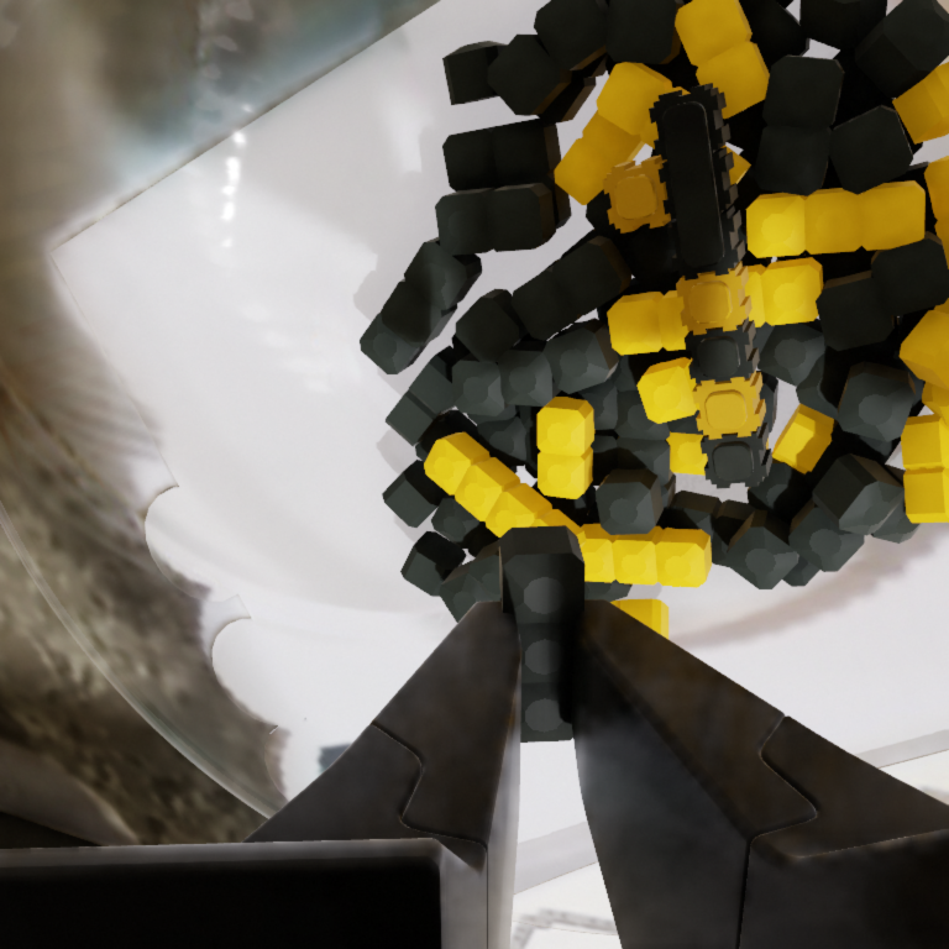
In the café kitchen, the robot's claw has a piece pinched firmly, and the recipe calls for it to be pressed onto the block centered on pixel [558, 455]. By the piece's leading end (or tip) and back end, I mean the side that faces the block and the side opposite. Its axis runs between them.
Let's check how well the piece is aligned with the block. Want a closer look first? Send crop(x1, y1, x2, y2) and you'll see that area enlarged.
crop(419, 300, 949, 830)
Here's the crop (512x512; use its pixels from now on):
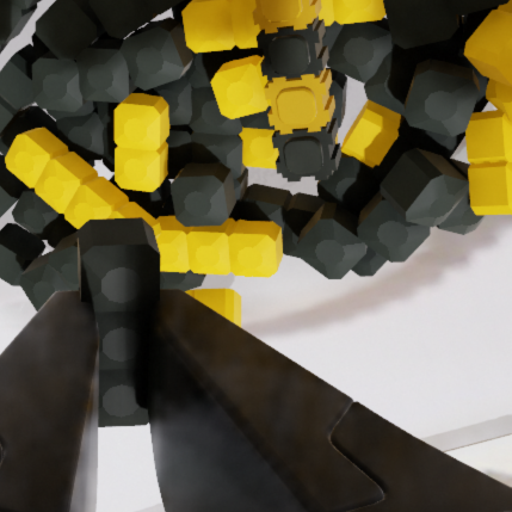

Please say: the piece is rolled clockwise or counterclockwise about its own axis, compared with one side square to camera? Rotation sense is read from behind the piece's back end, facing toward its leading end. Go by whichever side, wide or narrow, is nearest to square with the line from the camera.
Clockwise

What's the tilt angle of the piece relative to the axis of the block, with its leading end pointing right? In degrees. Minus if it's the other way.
-23

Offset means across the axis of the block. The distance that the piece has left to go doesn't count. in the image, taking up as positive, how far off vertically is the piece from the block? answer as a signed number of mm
-2 mm

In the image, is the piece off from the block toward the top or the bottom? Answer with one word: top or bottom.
bottom

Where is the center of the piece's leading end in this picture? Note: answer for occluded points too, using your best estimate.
[115, 308]

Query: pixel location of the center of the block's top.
[135, 150]

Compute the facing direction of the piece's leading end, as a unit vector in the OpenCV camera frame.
[-0.03, -0.38, 0.92]

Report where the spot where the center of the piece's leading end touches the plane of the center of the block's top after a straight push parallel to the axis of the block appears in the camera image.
[201, 170]
